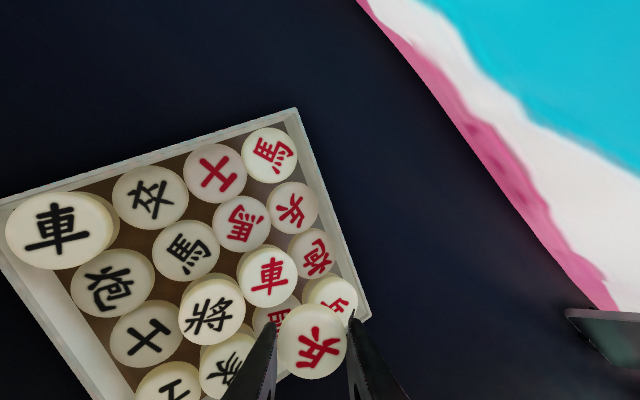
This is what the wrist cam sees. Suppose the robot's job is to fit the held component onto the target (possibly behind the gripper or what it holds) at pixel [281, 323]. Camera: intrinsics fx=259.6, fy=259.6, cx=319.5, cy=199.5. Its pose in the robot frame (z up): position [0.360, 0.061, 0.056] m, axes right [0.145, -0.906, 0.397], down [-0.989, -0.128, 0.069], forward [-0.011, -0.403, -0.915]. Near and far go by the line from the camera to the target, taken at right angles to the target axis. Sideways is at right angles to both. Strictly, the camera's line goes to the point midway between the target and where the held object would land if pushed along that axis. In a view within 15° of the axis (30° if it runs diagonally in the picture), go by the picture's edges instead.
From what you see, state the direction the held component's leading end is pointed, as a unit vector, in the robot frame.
[0.02, -0.38, -0.92]

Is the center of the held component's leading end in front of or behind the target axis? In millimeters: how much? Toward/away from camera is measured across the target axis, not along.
6.5 mm in front

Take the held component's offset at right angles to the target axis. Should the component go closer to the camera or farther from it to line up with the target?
Farther

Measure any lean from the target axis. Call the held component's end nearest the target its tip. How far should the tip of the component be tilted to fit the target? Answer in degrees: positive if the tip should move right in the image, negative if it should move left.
-19°

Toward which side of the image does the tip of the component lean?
Right

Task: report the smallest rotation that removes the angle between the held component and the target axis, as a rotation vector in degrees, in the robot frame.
[22, 1, 0]

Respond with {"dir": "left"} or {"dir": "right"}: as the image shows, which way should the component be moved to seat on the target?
{"dir": "left"}

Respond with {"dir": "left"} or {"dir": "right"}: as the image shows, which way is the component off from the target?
{"dir": "right"}

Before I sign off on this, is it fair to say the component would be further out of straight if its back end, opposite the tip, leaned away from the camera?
No
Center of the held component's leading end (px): (312, 333)
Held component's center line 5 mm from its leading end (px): (312, 340)
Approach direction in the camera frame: [-0.40, -0.07, 0.92]
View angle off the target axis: 33°
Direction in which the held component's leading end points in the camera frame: [-0.02, -0.04, 1.00]
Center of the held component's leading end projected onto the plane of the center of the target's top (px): (290, 302)
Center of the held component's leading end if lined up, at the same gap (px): (300, 360)
